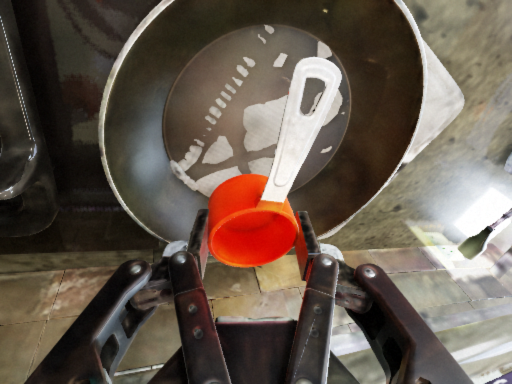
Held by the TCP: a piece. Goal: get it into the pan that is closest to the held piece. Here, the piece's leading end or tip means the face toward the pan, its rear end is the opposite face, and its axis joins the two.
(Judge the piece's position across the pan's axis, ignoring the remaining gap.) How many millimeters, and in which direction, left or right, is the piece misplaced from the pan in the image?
29.1 mm, left
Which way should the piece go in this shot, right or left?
It should go right.
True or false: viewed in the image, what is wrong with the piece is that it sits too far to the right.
False
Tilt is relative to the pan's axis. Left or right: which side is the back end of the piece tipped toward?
Left
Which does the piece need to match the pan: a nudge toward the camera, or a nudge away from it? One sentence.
It needs a nudge toward the camera.
